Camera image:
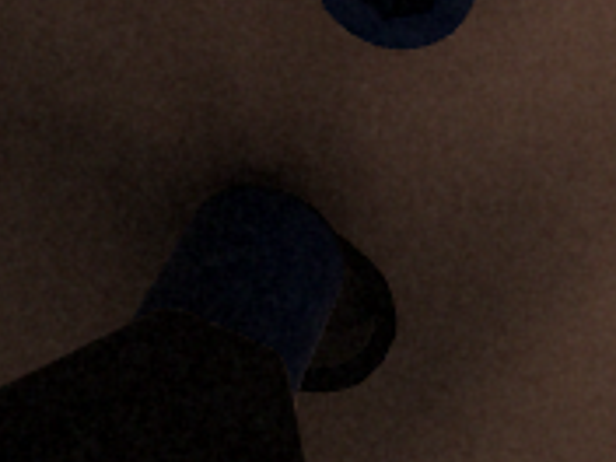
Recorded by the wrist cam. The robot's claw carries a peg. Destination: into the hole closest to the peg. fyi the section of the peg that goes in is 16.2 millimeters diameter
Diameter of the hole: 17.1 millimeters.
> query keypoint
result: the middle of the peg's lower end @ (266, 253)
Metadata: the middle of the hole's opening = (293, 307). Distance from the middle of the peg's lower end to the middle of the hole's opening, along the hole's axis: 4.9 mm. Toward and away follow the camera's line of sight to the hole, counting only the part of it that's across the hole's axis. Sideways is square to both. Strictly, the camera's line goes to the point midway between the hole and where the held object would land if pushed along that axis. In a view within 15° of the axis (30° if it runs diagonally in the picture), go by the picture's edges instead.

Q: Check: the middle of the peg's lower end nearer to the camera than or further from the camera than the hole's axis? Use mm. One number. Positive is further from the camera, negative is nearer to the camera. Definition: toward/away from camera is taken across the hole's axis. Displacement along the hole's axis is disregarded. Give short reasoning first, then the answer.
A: Leading end at (266, 253), hole at (293, 307)
Gap along the axis ≈ 4.9 mm
Pushed straight in, it lands at (281, 226)
Its miss has a component of 65.5 px nearer to the camera
Scale that way ≈ 7.73 px/mm
Offset = 65.5 / 7.73 = 8.5 mm
So: -8.5

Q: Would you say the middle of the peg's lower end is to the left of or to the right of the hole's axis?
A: Left

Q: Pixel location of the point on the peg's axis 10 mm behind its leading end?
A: (236, 311)

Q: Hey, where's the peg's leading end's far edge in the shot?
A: (237, 310)

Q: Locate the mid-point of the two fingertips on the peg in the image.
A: (149, 397)

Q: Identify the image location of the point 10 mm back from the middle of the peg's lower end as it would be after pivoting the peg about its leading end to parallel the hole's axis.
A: (235, 311)

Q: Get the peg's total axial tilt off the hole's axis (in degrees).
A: 1 degree
